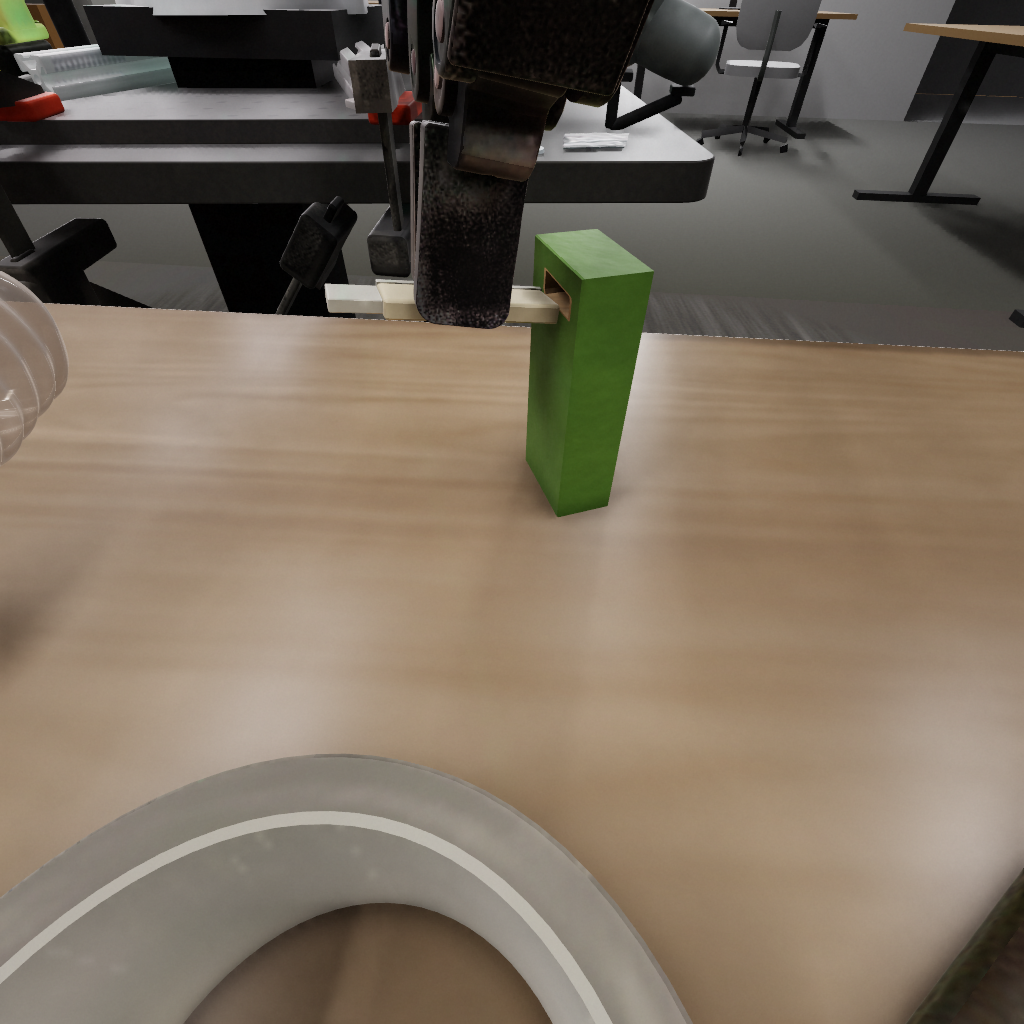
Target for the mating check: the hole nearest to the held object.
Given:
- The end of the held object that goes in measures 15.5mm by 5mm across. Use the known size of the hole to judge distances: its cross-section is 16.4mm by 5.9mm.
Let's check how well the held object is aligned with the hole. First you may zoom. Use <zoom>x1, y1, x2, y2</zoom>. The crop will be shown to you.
<zoom>310, 150, 620, 460</zoom>
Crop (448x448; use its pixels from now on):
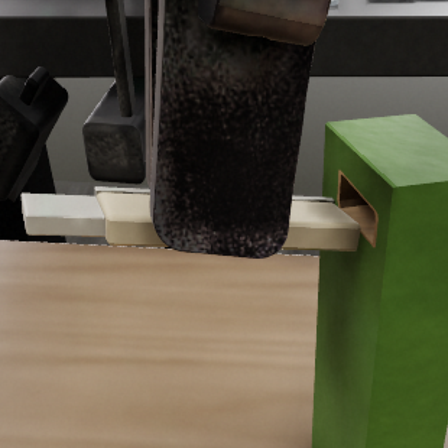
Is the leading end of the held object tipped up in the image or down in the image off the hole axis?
Down
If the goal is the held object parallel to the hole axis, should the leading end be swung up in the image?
Yes
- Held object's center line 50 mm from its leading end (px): (60, 214)
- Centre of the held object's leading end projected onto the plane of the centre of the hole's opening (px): (346, 223)
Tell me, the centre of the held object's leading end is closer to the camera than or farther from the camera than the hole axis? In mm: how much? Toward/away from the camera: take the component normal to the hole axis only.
Farther, 5 mm
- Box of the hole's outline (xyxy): [339, 174, 375, 242]
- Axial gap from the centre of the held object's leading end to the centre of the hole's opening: 0 mm
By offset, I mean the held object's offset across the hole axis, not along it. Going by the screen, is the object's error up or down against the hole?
The error is down on the screen.
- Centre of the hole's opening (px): (356, 207)
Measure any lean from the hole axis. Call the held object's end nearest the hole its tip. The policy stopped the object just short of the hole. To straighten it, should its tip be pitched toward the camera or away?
Its tip should be pitched toward the camera.
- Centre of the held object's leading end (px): (345, 223)
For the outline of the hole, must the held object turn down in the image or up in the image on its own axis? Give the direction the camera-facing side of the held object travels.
Down
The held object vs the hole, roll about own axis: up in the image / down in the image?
Up
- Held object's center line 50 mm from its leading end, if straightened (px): (66, 259)
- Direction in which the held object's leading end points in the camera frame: [0.94, -0.10, 0.33]
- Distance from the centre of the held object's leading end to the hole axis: 6 mm
